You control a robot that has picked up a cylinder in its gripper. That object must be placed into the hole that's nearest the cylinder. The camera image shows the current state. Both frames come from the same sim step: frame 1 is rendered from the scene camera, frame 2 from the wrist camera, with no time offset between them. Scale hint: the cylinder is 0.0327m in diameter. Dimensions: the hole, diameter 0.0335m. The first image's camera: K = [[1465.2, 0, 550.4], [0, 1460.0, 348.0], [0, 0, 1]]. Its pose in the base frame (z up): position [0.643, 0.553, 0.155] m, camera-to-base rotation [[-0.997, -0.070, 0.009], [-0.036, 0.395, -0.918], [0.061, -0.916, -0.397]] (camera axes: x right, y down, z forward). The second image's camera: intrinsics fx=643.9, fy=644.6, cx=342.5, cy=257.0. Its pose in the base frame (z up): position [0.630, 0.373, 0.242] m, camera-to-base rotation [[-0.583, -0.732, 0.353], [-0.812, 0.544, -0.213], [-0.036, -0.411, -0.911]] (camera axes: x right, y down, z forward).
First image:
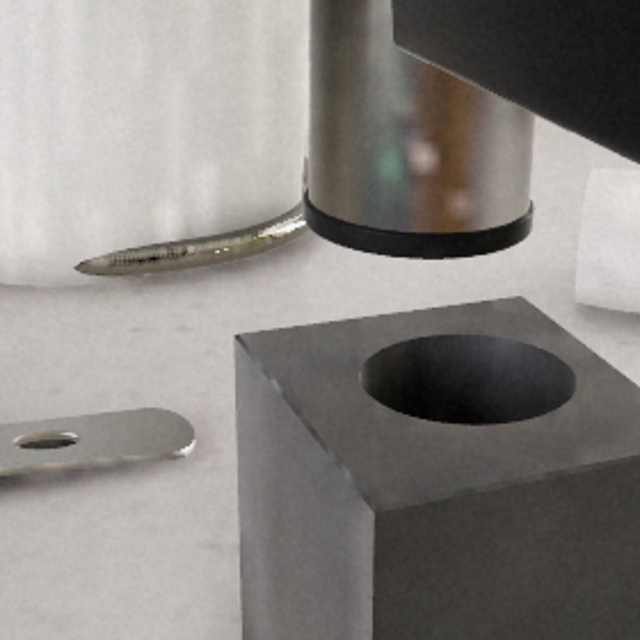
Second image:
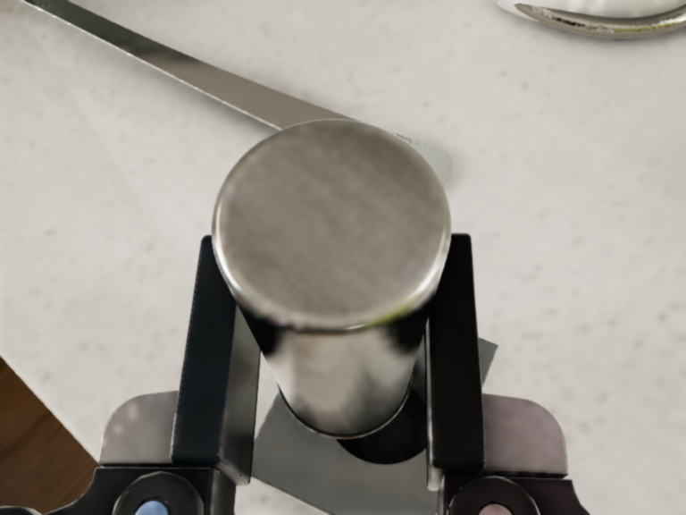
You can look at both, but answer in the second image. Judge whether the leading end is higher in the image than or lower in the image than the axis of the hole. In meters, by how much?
Higher, 0.0022 m

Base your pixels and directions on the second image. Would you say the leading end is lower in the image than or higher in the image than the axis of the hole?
Higher

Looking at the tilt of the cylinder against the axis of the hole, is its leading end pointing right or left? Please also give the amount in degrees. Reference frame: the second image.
Left, 1°

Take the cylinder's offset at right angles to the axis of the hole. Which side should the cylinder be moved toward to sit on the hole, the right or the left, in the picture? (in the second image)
right
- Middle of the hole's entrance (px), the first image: [468, 376]
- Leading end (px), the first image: [418, 221]
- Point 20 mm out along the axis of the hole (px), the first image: [474, 255]
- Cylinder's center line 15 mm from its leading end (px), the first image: [422, 119]
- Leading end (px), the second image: [344, 370]
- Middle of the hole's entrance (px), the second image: [383, 401]
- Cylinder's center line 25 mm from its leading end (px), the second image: [341, 341]
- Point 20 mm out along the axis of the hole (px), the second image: [385, 385]
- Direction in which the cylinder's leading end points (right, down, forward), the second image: [0.02, 0.41, 0.91]
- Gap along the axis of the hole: 0.0271 m
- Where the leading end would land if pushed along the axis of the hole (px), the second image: [347, 394]
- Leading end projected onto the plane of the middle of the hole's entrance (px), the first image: [414, 392]

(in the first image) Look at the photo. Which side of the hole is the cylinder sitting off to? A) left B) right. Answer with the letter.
A

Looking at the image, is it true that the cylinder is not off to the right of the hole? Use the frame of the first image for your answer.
Yes
